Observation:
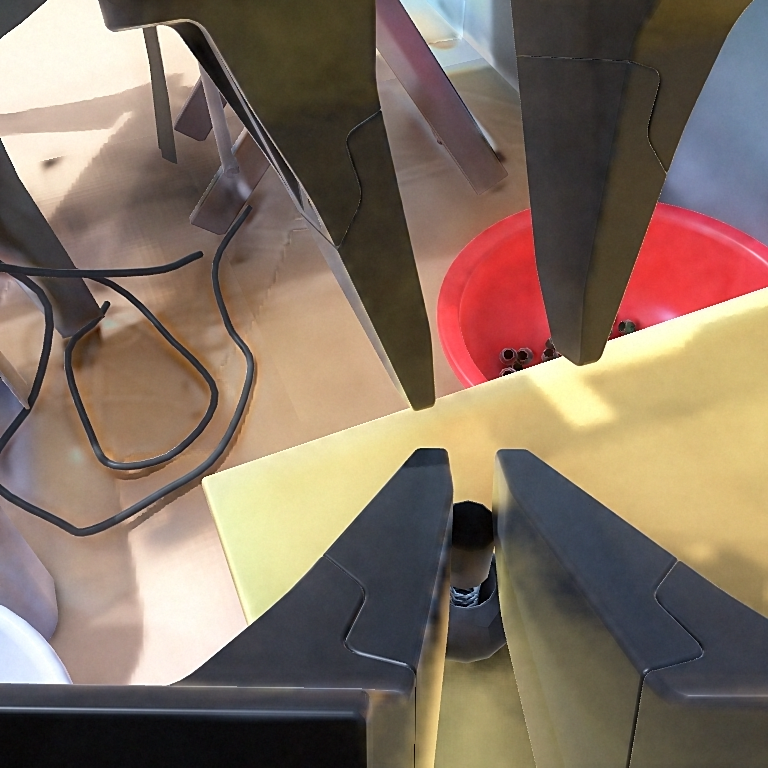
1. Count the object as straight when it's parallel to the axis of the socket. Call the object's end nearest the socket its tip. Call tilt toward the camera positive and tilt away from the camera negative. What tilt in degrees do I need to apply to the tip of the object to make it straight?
+4°
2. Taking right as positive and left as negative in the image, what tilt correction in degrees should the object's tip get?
2°
